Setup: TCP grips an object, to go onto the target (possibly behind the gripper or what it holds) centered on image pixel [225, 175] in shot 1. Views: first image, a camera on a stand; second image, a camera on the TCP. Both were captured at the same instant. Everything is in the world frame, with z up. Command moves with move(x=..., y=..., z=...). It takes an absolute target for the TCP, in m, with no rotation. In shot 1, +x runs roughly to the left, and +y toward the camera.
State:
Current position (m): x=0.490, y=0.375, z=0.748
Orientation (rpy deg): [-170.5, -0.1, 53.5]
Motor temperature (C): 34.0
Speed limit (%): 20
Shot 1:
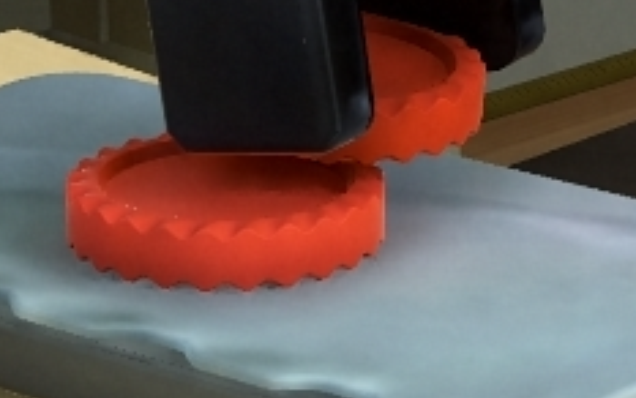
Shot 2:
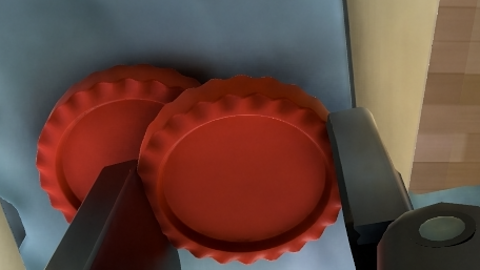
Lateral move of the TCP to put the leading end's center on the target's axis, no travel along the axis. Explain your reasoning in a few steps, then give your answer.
Now at x=0.490, y=0.375, z=0.748
Move by x=0.011, y=0.013, z=0.000
x: 0.490 + 0.011 = 0.501
y: 0.375 + 0.013 = 0.388
z: 0.748 + 0.000 = 0.748
So: move(x=0.501, y=0.388, z=0.748)
